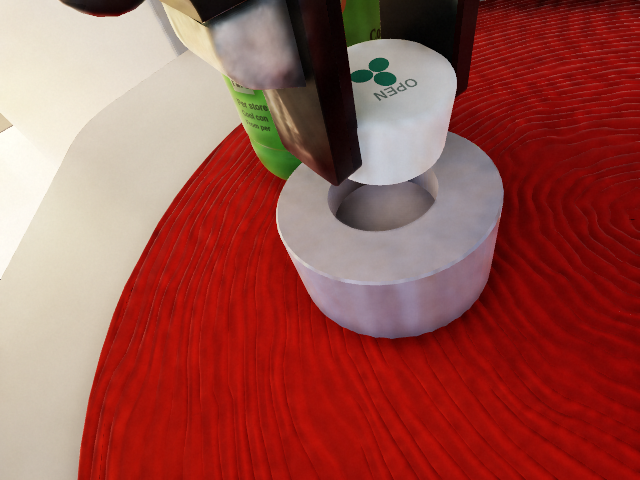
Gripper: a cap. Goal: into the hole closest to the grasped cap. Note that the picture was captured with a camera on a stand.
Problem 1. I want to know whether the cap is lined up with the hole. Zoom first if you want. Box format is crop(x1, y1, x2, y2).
crop(260, 30, 520, 290)
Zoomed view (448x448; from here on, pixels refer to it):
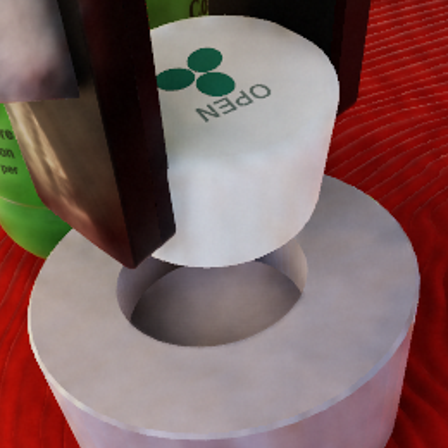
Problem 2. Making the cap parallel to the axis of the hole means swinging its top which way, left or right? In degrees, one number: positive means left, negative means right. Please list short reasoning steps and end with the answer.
Bottom at (208, 190)
10 mm back along its center line: (209, 132)
If it were straight, that would be at (199, 126)
The difference has a component of 9.4 px right
At about 7.87 px/mm, that's 9.4 / 7.87 = 1.2 mm
Its top leans asin(1.2 / 10) = 7° that way, so its bottom points left
Answer: +7
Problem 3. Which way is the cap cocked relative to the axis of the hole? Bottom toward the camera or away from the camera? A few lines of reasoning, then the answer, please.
Bottom at (208, 190)
10 mm back along its center line: (209, 132)
If it were straight, that would be at (199, 126)
The difference has a component of 6.0 px toward the camera
At about 4.14 px/mm, that's 6.0 / 4.14 = 1.4 mm
Its top leans asin(1.4 / 10) = 8° that way, so its bottom points away from the camera
Answer: Away
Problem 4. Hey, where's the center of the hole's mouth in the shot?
(208, 274)
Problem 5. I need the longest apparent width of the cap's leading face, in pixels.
213 px
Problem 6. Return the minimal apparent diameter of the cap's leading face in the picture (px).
150 px
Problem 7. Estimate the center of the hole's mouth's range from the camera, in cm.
10.6 cm
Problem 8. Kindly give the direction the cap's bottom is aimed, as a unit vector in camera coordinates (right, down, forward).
[0.12, 0.52, 0.85]
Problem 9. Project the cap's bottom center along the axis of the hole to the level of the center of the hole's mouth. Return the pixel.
(220, 277)
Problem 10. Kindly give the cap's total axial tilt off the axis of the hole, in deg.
11 degrees
